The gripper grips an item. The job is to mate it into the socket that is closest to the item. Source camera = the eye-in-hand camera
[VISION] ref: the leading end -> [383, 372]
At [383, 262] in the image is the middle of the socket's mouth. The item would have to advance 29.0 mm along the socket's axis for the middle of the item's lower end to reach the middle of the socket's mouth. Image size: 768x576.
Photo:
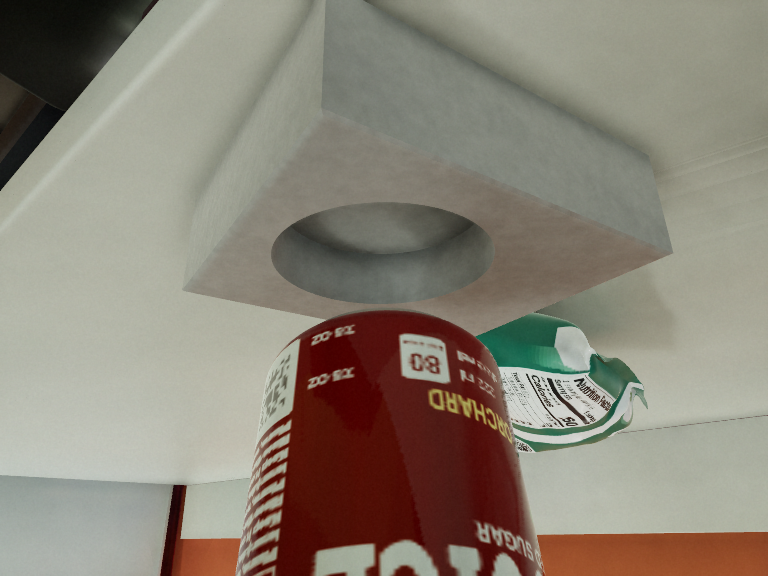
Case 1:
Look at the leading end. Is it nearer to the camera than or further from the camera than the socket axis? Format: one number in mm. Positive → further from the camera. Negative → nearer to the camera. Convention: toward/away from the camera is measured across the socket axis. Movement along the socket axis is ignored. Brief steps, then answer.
Leading end at [383, 372], socket at [383, 262]
Gap along the axis ≈ 29.0 mm
Pushed straight in, it lands at [381, 269]
Its miss has a component of 6.7 px further from the camera
Scale that way ≈ 1.63 px/mm
Offset = 6.7 / 1.63 = 4.1 mm
So: +4.1
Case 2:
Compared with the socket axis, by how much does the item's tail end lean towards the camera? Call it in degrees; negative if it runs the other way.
+22
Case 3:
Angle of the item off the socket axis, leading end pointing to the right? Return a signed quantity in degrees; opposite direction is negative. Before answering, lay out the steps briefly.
Leading end at [383, 372]
30 mm back along its center line: [386, 485]
If it were straight, that would be at [384, 499]
The difference has a component of 2.3 px to the right
At about 4.5 px/mm, that's 2.3 / 4.5 = 0.5 mm
Its tail end leans asin(0.5 / 30) = 1° that way, so its leading end points to the left
So: -1
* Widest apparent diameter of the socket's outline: 223 px
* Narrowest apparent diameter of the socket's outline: 101 px
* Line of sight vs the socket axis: 63°
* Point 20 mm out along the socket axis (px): [384, 333]
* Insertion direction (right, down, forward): [-0.01, -0.91, 0.40]
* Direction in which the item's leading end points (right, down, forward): [-0.03, -0.69, 0.72]
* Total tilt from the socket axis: 22°
